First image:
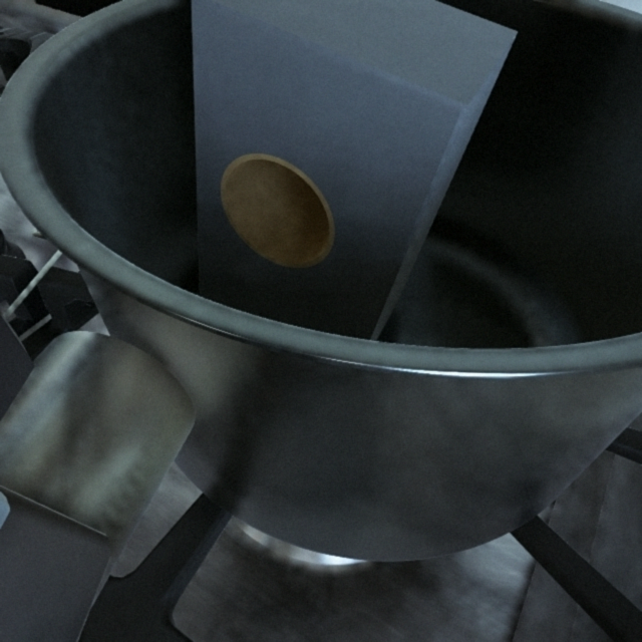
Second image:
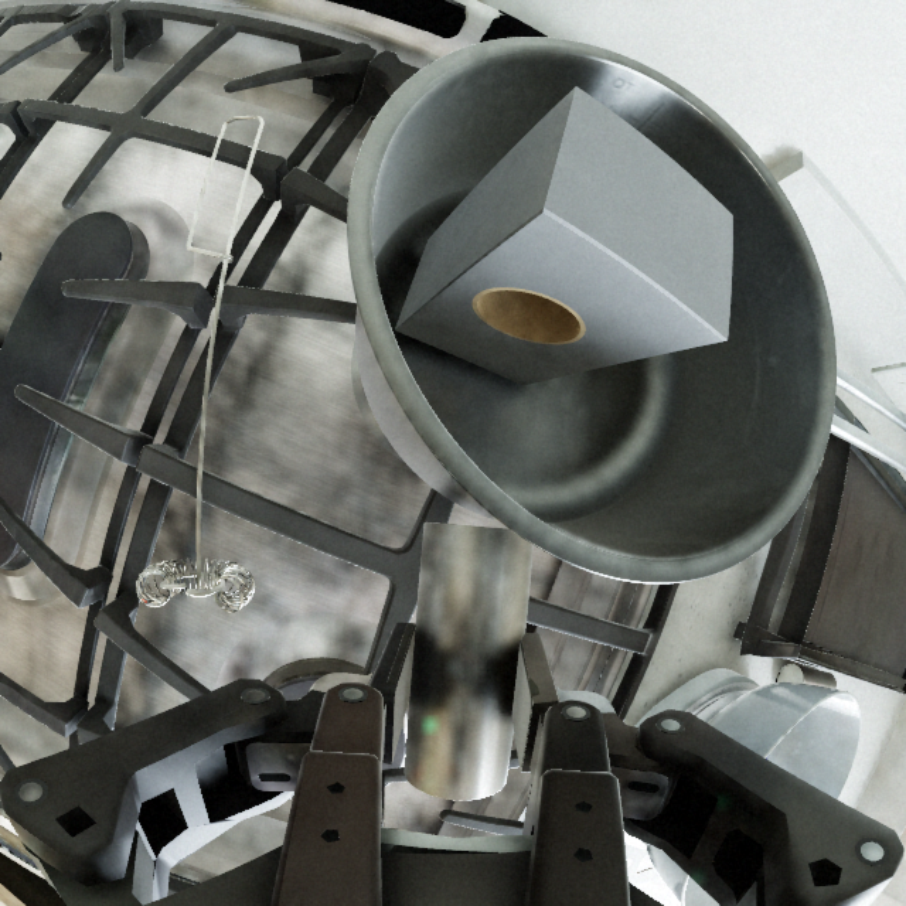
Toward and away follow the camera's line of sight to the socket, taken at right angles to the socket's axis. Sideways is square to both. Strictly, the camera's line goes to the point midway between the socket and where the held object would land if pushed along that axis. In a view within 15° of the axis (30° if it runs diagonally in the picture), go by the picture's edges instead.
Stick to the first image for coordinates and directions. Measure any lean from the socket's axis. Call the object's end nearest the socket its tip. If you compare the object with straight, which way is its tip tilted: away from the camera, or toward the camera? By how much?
Away from the camera, 10 degrees
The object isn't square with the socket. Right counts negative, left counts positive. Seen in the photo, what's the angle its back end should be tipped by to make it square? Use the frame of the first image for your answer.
6°
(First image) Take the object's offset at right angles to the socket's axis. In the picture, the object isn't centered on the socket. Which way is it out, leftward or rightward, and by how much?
Rightward, 1 mm
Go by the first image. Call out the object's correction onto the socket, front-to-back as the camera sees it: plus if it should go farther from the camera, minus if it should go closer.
+2 mm
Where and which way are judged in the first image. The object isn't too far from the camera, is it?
No, it isn't.
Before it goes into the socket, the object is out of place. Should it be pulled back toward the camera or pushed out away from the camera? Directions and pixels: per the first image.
Pushed out
